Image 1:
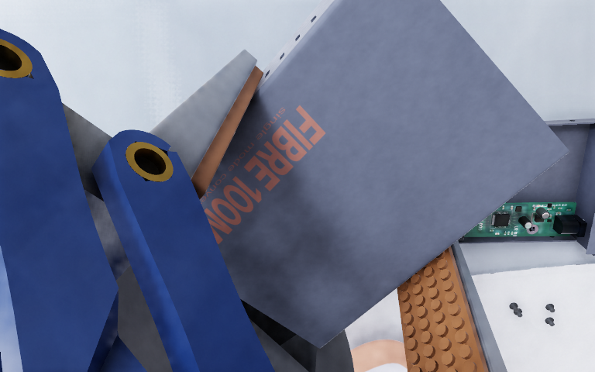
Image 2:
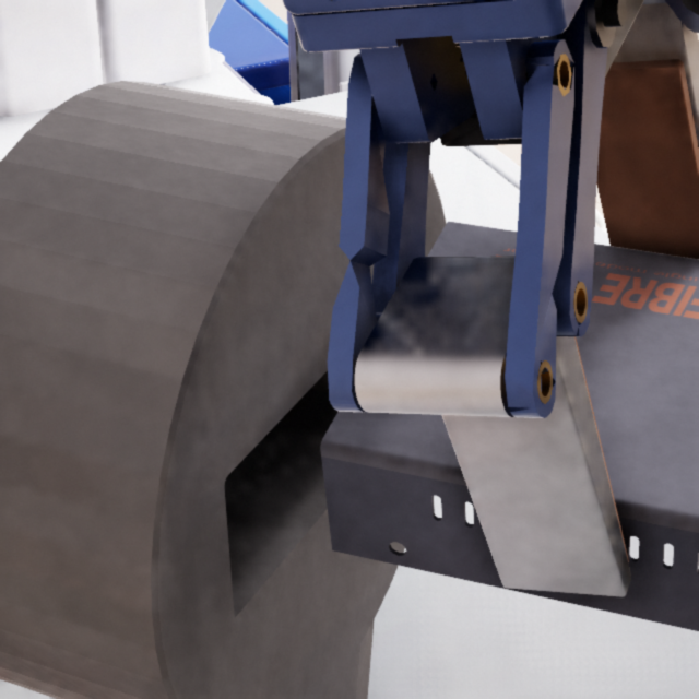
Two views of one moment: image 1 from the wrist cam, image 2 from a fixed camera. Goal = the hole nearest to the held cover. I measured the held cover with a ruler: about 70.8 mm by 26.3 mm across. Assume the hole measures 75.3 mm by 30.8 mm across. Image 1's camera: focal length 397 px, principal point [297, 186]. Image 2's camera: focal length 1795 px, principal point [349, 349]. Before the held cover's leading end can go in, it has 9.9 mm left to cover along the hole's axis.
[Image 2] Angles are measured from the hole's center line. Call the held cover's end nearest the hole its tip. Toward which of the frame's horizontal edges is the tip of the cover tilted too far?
Toward the bottom edge
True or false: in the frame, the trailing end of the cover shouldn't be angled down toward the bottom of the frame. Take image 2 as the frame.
False
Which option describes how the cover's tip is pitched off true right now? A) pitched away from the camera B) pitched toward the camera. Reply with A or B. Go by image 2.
B
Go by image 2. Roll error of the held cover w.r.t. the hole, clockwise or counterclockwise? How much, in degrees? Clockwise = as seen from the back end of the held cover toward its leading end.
8° counterclockwise
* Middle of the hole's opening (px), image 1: [250, 284]
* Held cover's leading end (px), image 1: [242, 269]
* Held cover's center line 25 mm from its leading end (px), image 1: [291, 222]
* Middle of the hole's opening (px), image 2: [325, 442]
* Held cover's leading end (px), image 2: [393, 376]
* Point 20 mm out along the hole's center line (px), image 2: [419, 467]
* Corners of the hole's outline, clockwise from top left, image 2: [407, 286], [408, 412], [234, 618], [223, 480]
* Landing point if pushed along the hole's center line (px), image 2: [347, 365]
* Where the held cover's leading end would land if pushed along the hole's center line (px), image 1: [222, 285]
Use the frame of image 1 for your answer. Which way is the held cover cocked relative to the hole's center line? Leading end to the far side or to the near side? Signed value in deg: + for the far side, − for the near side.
2
